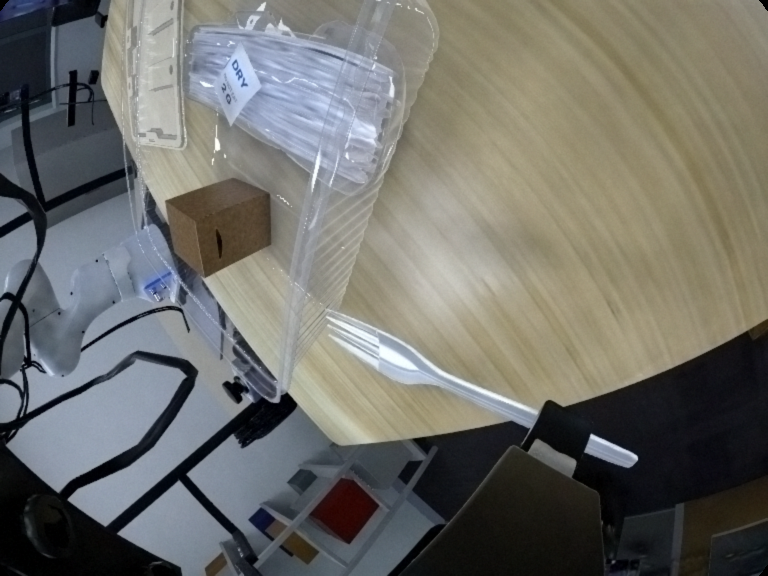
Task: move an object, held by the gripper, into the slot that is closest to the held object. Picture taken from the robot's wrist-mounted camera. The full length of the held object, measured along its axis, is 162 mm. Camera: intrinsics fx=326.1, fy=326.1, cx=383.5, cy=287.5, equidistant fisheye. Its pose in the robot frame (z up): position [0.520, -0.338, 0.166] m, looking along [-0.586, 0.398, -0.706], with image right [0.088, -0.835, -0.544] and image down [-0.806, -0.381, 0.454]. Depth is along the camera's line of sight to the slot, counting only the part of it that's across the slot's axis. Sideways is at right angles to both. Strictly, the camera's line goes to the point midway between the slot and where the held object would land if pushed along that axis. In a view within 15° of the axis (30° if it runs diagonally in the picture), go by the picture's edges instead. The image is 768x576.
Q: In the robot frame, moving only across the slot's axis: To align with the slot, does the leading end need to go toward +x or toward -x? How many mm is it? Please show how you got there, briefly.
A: Move toward the bottom of the picture ≈ -4.0 mm, along [-0.63, 0.04, 0.78]
Move away from the viewer ≈ 16.1 mm, along [-0.78, 0.05, -0.63]
x: -4.0 × -0.63 + 16.1 × -0.78 = -10.0 mm
Answer: 10.0 mm -x
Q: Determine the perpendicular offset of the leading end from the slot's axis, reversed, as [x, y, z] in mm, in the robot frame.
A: [-10.0, 0.7, -13.3]
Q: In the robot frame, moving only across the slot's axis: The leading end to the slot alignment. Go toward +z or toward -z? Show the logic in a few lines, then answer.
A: Move toward the bottom of the picture ≈ -4.0 mm, along [-0.63, 0.04, 0.78]
Move away from the viewer ≈ 16.1 mm, along [-0.78, 0.05, -0.63]
z: -4.0 × 0.78 + 16.1 × -0.63 = -13.3 mm
Answer: -z
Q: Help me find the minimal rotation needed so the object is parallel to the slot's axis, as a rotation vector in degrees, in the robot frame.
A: [5, 0, -11]
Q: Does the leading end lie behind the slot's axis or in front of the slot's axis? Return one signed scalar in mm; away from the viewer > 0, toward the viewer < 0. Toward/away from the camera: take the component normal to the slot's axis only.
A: -16.1
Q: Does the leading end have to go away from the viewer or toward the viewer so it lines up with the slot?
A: away
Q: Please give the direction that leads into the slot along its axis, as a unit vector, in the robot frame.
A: [0.07, 1.00, 0.00]
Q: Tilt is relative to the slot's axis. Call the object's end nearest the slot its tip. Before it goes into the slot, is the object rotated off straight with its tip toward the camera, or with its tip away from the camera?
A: It's rotated with its tip away from the camera.
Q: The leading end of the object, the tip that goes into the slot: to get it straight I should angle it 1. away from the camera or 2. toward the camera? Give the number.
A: 2
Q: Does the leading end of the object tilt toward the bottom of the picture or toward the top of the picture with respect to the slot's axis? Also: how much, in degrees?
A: 3° down
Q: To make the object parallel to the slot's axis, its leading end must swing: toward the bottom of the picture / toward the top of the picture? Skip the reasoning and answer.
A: up
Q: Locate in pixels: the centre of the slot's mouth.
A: (219, 243)
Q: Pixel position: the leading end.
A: (326, 321)
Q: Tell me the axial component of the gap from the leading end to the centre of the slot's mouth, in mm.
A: 126.1
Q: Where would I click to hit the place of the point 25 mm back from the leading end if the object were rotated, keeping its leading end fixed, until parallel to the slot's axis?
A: (364, 344)
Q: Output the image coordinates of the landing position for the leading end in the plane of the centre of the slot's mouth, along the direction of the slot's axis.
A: (204, 238)
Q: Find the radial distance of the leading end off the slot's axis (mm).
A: 16.6
